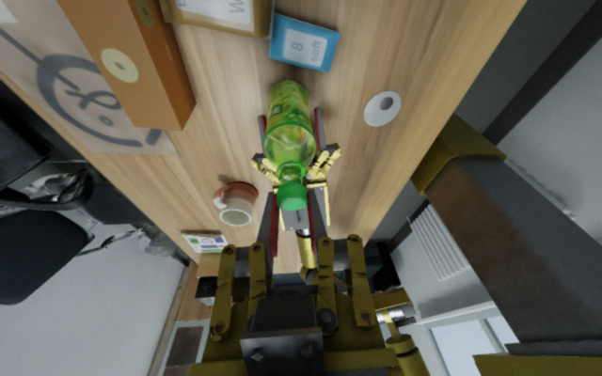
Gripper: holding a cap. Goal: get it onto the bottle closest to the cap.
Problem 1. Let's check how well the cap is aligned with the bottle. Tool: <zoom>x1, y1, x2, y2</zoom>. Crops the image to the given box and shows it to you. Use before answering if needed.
<zoom>250, 140, 350, 240</zoom>
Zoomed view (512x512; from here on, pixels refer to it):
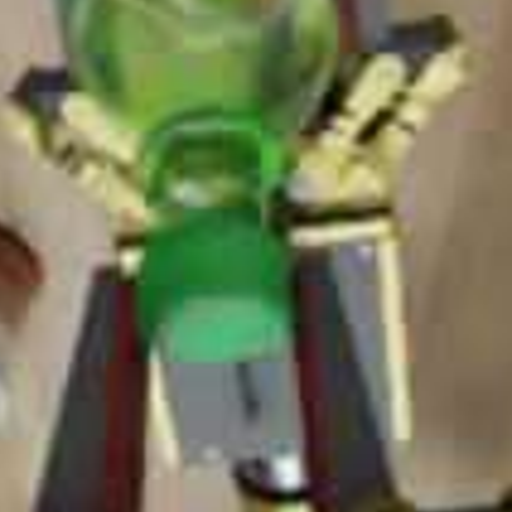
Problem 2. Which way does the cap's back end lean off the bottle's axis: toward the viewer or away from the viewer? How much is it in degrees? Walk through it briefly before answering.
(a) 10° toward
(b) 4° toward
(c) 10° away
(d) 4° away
If it were straight, the cap would be seen about 49° from end-on
It's seen about 59° from end-on
Its back end leans 59 - 49 = 10° away from the viewer, so its leading end points toward the viewer
=> c
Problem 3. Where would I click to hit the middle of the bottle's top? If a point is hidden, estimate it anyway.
[211, 215]
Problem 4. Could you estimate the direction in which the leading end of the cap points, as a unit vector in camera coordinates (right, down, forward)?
[-0.06, -0.86, 0.51]
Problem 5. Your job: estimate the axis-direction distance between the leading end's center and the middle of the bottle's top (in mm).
11.2 mm
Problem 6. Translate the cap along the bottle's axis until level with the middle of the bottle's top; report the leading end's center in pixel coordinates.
[211, 214]
